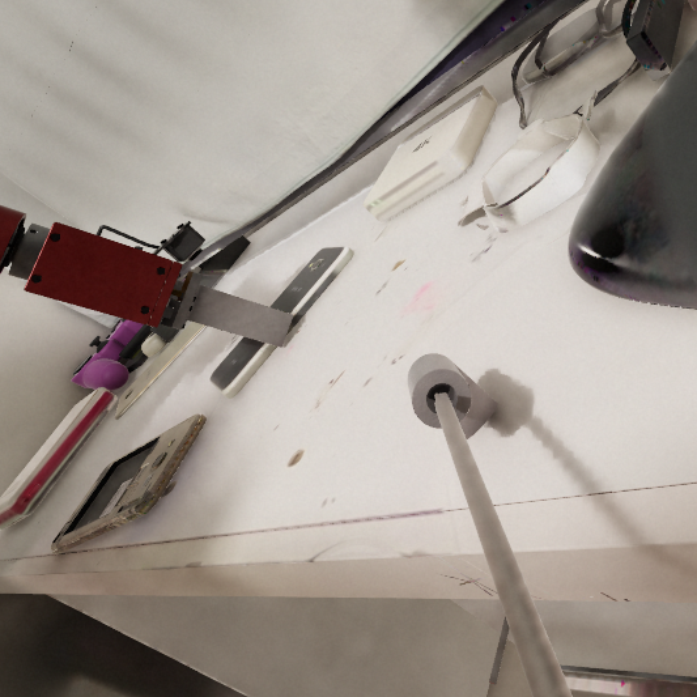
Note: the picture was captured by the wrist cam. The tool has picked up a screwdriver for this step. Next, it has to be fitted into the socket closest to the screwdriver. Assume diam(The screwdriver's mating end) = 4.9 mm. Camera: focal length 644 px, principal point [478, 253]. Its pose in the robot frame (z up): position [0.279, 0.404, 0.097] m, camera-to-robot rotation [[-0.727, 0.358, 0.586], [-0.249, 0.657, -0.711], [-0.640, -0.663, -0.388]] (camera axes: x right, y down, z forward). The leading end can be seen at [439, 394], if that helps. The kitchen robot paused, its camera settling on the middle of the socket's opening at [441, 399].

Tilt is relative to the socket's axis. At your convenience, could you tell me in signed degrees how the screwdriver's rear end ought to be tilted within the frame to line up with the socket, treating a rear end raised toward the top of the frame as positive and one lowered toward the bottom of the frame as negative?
+9°
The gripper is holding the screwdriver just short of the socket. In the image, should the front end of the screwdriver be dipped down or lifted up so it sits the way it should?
down
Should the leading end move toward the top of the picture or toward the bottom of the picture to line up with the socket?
Down
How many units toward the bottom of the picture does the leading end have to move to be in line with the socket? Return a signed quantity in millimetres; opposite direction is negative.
2.1
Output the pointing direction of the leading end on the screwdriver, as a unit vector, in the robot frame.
[0.66, -0.73, -0.17]
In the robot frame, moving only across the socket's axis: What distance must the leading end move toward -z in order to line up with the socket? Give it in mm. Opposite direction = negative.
2.2
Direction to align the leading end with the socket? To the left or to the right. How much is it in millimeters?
Right, 1.2 mm
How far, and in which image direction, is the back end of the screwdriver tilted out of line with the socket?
2° to the right
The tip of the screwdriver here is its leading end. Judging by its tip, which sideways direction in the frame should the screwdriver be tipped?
Right
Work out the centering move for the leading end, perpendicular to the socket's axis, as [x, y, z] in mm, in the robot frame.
[0.0, 1.0, -2.2]
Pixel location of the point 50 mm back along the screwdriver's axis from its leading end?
[467, 470]
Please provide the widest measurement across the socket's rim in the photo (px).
32 px
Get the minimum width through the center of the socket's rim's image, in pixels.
31 px
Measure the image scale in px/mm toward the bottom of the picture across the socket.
3.3
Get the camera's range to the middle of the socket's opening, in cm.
20.3 cm
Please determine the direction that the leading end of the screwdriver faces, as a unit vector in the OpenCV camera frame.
[-0.19, -0.13, 0.97]
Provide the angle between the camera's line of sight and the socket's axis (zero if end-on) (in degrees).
13°
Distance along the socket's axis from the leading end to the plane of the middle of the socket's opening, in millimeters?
Hard to tell when looking along the axis: about 0 to 19 mm. A look from the side would settle it.
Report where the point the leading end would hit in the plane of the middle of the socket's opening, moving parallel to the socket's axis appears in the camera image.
[438, 392]
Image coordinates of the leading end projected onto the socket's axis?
[442, 401]
